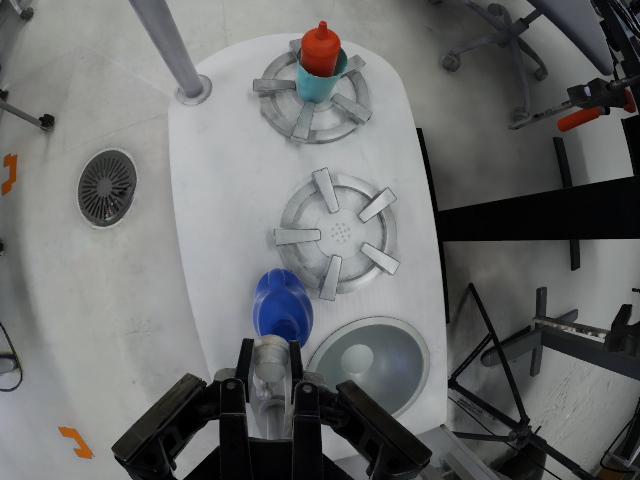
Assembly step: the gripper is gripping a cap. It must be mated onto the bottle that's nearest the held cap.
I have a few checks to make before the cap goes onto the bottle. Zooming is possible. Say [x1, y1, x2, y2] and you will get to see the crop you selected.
[220, 300, 320, 400]
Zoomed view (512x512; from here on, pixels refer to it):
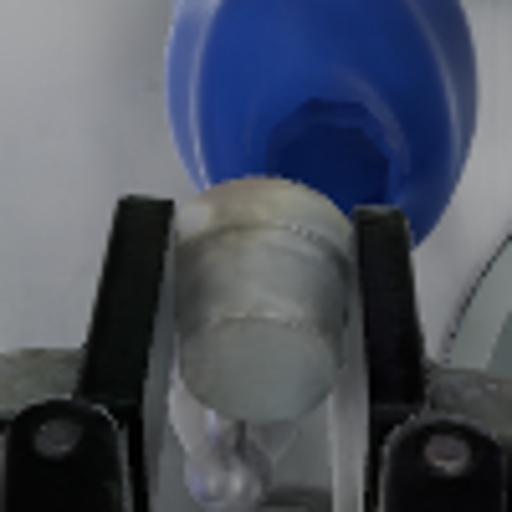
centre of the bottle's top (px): (332, 178)
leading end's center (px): (262, 249)
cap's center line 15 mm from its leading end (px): (259, 324)
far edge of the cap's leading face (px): (268, 318)
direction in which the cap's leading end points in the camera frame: [-0.11, -0.30, 0.95]
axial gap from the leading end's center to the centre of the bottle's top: 15 mm
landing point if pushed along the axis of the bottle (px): (263, 210)
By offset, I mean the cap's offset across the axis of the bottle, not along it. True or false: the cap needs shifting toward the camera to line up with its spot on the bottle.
True
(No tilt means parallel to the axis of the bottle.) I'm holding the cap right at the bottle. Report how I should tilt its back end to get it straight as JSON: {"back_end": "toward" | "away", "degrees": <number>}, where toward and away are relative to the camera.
{"back_end": "toward", "degrees": 17}
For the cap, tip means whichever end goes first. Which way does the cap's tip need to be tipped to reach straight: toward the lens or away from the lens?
Away from the lens, by 17°.
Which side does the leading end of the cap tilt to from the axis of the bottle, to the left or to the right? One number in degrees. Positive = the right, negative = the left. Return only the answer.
2
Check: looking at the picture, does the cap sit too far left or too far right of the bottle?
Too far left
